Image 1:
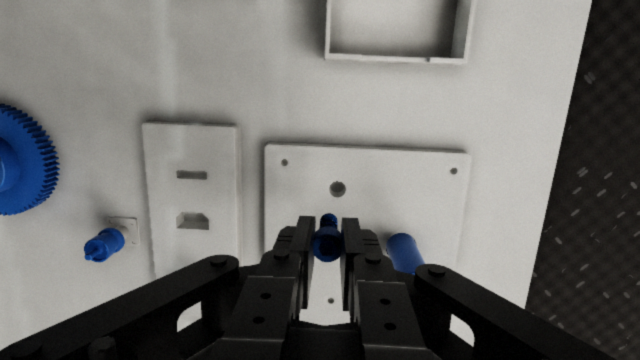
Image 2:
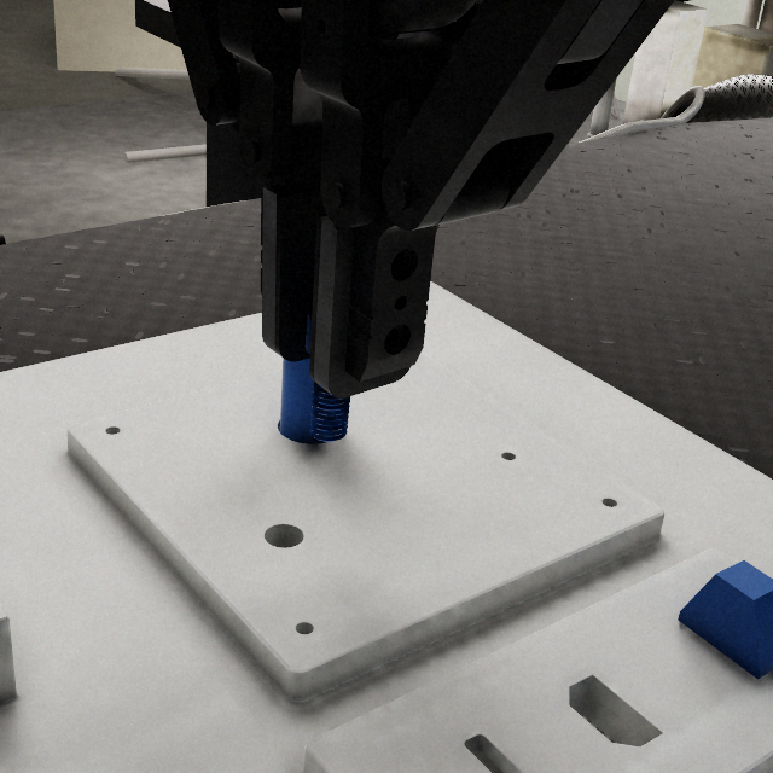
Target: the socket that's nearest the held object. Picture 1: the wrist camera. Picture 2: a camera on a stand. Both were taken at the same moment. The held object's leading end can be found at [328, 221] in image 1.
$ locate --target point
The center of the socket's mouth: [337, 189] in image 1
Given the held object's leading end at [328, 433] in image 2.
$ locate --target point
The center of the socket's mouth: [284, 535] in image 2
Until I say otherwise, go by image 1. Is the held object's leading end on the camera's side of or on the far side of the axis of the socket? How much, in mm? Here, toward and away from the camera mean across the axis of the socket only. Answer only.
7 mm to the far side
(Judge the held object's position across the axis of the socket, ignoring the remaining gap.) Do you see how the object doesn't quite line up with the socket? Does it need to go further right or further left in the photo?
It needs to go further right.
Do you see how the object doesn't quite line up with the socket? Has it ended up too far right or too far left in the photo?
It's ended up too far left.
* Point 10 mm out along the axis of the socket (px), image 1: [337, 195]
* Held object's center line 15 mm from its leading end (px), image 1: [328, 234]
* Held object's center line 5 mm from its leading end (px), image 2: [330, 413]
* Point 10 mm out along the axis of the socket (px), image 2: [285, 499]
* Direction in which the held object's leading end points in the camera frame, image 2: [-0.10, 0.88, 0.47]
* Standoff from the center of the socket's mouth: 27 mm
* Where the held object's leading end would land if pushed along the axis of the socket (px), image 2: [321, 534]
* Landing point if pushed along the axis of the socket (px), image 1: [329, 202]
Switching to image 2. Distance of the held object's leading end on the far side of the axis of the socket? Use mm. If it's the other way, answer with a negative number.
1
